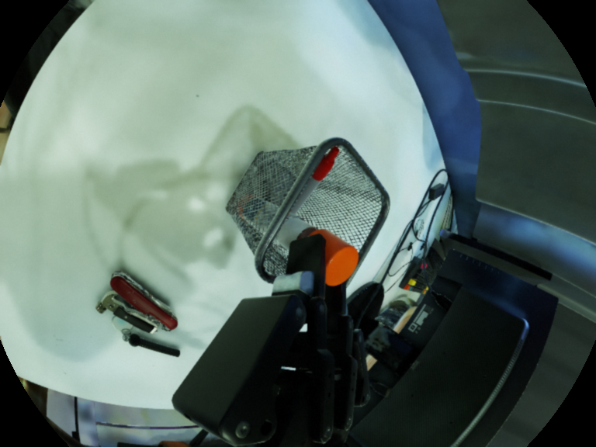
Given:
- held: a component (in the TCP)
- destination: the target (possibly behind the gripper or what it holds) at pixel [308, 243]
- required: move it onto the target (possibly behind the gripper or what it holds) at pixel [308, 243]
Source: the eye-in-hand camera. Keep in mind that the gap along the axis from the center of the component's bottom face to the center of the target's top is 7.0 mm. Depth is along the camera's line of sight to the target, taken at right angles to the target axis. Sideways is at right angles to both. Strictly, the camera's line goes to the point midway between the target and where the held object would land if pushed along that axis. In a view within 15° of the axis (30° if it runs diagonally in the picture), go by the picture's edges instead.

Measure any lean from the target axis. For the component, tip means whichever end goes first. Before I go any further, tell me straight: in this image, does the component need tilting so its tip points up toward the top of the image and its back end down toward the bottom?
No
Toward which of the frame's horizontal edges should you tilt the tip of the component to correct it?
Toward the bottom edge
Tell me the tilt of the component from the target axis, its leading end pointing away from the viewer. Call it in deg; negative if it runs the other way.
1
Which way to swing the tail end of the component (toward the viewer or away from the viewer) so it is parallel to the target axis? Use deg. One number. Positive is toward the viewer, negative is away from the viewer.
-1
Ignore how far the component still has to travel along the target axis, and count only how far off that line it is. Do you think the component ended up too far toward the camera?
No
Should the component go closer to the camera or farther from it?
Closer
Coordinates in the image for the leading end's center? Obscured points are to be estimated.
(317,247)
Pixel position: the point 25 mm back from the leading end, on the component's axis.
(342,267)
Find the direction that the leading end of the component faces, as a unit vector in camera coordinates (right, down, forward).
[-0.53, -0.37, 0.77]
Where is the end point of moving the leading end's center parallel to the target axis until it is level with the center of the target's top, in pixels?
(310,243)
